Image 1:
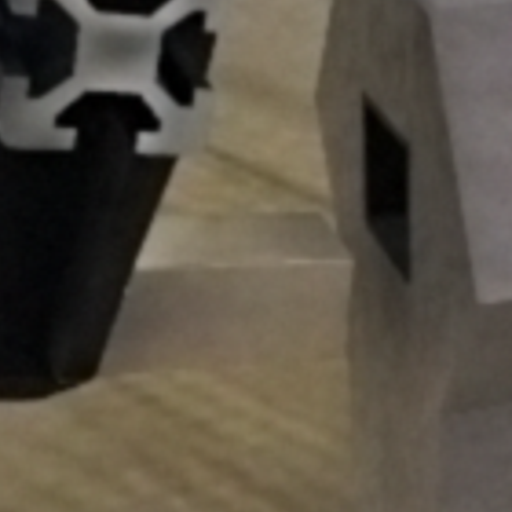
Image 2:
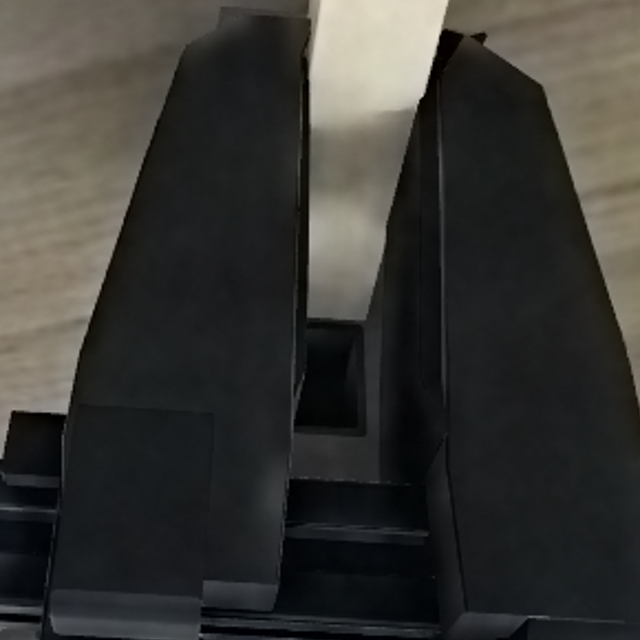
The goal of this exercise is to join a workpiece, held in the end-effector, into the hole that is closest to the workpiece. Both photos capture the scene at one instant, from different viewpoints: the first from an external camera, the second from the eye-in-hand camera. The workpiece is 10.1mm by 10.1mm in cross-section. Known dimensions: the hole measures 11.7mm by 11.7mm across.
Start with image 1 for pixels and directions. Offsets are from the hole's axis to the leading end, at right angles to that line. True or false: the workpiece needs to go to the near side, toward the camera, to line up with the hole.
True

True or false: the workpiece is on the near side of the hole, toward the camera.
False

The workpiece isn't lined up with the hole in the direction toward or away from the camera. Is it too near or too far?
Too far

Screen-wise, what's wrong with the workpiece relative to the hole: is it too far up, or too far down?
It's too far down on the screen.

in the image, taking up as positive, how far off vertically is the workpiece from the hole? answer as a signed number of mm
-8 mm

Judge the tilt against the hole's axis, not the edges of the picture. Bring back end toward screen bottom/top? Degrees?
Toward screen bottom, 6°

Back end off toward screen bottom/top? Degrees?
Toward screen top, 6°

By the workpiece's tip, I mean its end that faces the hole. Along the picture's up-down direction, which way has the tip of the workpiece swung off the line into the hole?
Downward

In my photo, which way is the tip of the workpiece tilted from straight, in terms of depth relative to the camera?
Away from the camera
